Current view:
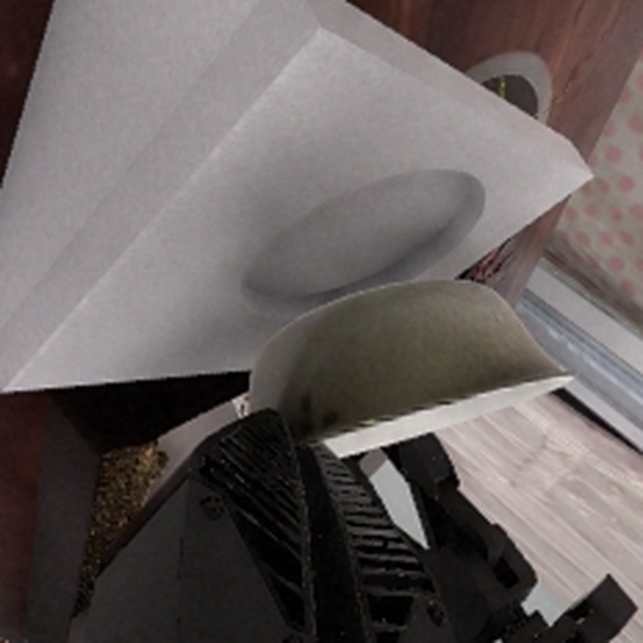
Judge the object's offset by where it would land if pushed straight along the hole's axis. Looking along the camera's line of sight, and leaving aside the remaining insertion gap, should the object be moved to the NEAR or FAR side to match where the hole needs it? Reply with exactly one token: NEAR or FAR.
NEAR

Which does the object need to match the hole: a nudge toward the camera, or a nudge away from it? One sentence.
It needs a nudge toward the camera.

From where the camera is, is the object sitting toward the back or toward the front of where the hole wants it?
back

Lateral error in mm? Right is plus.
-7.0 mm

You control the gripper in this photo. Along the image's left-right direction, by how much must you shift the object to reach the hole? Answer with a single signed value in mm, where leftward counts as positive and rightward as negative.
-7.0 mm

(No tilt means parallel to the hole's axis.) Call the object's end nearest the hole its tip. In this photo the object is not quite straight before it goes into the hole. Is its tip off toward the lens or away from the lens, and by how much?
Toward the lens, 4°

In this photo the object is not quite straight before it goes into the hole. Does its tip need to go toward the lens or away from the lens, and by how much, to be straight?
Away from the lens, 4°

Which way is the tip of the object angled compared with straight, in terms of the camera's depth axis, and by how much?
Toward the camera, 4°

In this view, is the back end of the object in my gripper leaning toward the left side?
Yes
